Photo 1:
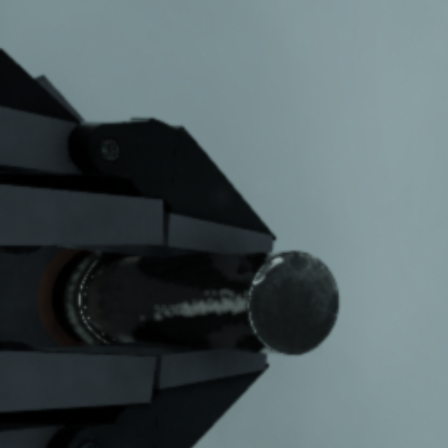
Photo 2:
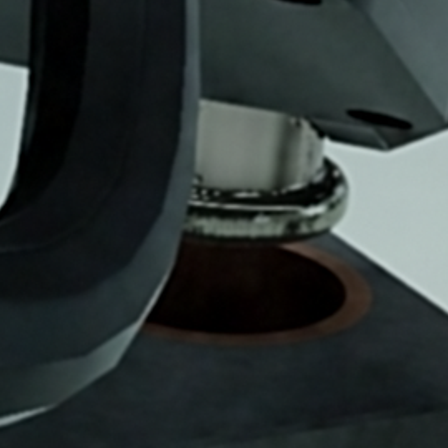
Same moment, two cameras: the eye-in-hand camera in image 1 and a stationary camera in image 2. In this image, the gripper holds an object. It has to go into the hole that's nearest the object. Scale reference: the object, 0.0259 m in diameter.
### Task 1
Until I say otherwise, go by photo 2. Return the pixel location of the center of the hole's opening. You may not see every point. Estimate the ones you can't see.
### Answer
(214, 282)
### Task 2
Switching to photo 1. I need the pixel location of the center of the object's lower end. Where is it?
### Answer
(125, 298)
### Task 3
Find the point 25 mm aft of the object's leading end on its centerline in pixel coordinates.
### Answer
(182, 300)
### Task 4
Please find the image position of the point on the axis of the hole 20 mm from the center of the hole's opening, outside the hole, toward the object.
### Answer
(158, 297)
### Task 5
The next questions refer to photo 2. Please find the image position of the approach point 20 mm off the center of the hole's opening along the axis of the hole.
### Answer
(232, 97)
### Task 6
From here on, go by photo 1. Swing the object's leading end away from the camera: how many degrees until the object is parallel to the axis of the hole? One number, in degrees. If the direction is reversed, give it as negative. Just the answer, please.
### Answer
+1
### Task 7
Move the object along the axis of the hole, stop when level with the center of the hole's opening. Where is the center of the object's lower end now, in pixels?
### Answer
(107, 297)
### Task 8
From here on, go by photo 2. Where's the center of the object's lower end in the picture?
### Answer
(219, 206)
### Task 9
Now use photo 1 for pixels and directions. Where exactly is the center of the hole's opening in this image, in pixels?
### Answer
(117, 296)
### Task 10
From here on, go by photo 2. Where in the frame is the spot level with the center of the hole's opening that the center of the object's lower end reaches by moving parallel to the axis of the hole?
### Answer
(210, 289)
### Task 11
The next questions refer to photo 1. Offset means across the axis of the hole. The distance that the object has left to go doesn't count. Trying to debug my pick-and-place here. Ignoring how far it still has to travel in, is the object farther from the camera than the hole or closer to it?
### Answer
Closer
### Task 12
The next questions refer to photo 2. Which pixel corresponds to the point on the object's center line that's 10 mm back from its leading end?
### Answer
(228, 112)
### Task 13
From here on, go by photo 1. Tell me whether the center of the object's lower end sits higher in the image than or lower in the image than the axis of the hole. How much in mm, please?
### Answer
0 mm
